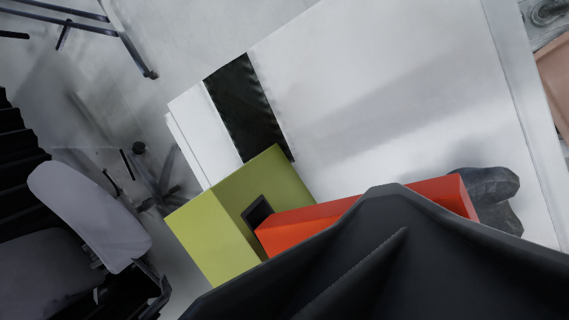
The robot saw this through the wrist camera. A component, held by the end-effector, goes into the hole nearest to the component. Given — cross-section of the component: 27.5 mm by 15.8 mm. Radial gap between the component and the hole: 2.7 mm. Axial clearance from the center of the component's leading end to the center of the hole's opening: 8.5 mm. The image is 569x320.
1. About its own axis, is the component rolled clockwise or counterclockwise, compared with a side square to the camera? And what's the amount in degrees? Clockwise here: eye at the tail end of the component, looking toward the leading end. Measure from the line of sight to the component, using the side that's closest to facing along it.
Counterclockwise, 33°
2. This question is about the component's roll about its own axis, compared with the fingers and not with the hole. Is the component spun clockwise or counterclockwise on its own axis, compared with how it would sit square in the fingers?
Clockwise
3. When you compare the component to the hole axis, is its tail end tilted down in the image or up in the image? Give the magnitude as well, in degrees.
Down, 9°
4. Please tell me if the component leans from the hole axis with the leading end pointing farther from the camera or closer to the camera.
Farther
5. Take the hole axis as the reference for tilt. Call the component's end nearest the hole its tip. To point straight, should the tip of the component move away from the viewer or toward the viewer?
toward
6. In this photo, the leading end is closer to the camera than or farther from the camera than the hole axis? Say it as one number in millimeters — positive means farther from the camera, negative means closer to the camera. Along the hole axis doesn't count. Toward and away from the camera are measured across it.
-9.9
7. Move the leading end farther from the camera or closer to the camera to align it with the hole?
Farther
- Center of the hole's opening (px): [270, 230]
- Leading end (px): [274, 243]
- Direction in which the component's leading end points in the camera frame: [-0.73, 0.29, 0.62]
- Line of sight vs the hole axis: 48°
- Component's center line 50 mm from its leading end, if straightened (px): [356, 214]
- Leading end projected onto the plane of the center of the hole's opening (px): [263, 247]
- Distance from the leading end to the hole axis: 12.5 mm
